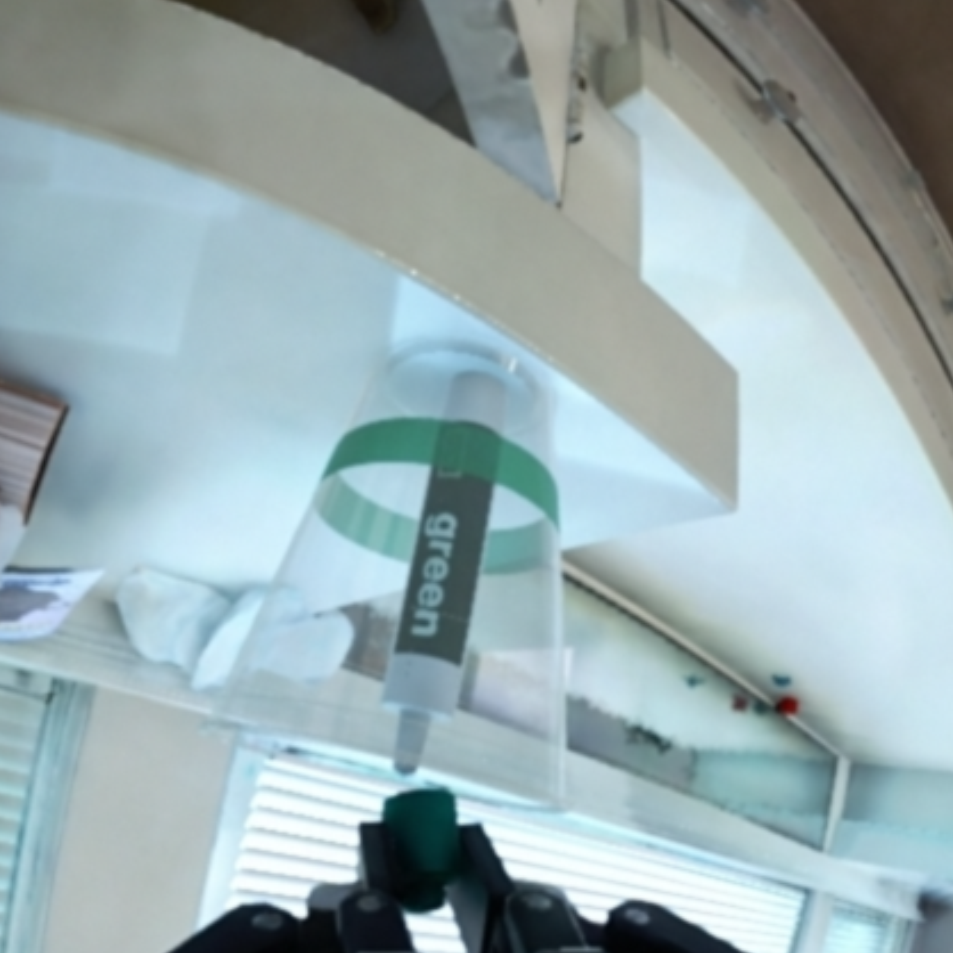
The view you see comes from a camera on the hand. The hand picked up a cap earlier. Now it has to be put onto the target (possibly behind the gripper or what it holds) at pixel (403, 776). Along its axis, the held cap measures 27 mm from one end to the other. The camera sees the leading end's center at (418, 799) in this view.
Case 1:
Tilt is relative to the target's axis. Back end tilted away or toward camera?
toward
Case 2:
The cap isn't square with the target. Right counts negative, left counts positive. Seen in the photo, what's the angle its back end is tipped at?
-13.8°
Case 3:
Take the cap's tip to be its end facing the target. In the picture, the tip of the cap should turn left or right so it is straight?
right
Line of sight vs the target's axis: 86.2°
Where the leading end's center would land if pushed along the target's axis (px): (422, 781)
